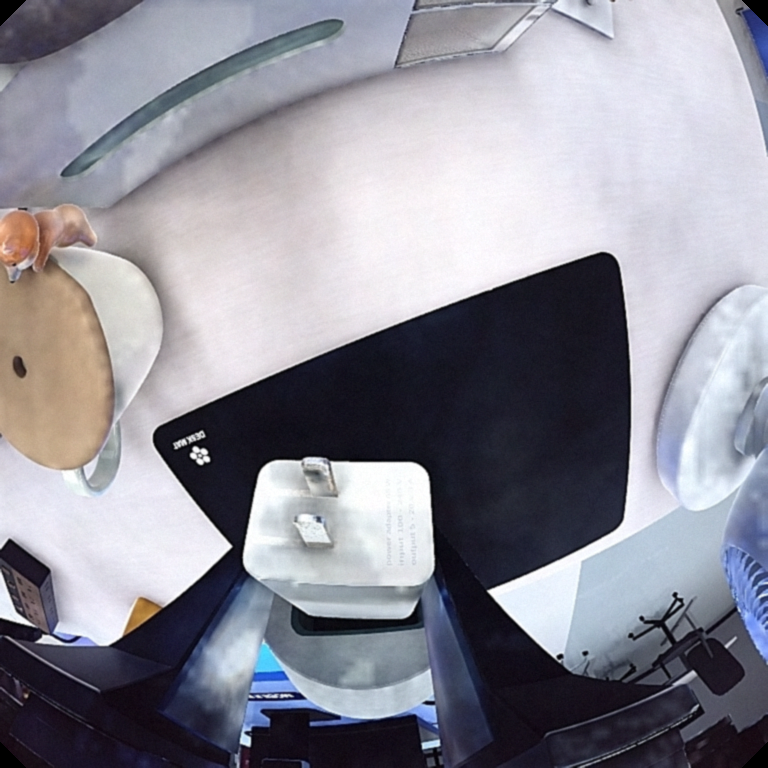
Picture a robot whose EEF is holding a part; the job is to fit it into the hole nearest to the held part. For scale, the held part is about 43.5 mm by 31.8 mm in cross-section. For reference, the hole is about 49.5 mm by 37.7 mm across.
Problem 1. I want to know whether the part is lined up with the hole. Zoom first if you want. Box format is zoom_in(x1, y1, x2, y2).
zoom_in(180, 220, 600, 640)
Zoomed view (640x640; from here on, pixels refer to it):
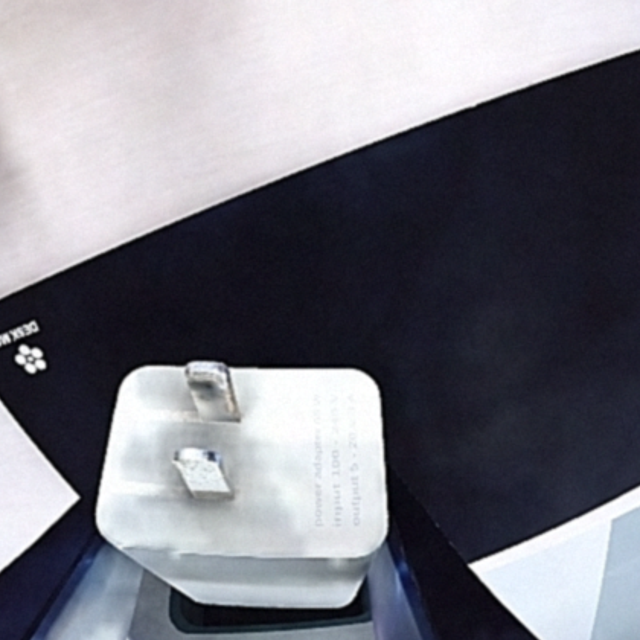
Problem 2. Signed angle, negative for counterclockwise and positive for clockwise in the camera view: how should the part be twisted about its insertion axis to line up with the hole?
-5.8°
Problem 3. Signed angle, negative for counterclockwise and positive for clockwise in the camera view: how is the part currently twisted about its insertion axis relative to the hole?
5.8°
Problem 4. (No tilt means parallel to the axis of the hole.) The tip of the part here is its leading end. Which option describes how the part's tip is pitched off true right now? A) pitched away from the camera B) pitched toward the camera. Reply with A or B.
A
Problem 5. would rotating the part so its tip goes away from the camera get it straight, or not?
no
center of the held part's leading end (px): (272, 548)
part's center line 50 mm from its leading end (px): (252, 488)
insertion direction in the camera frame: [0.03, 0.92, 0.39]
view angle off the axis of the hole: 34.5 degrees
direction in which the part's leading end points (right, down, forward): [0.01, 0.69, 0.73]
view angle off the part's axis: 13.0 degrees
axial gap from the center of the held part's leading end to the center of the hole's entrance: 7 mm
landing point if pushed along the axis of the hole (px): (274, 563)
